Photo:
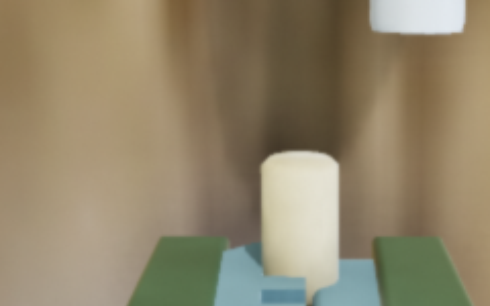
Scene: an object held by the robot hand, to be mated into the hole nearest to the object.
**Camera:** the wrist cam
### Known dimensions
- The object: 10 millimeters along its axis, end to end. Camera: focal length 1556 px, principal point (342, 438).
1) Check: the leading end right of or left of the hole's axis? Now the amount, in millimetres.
5 mm left
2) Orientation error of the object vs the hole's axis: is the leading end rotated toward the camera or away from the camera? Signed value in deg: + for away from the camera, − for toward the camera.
-6
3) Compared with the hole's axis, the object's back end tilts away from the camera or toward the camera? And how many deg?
6 degrees away
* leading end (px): (299, 159)
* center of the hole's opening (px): (416, 30)
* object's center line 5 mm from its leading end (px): (300, 263)
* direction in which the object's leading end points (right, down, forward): [0.00, -0.91, -0.41]
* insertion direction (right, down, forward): [0.01, -0.95, -0.31]
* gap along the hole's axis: 6 mm
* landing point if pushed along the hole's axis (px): (299, 31)
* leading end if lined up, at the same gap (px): (414, 155)
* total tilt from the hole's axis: 6 degrees
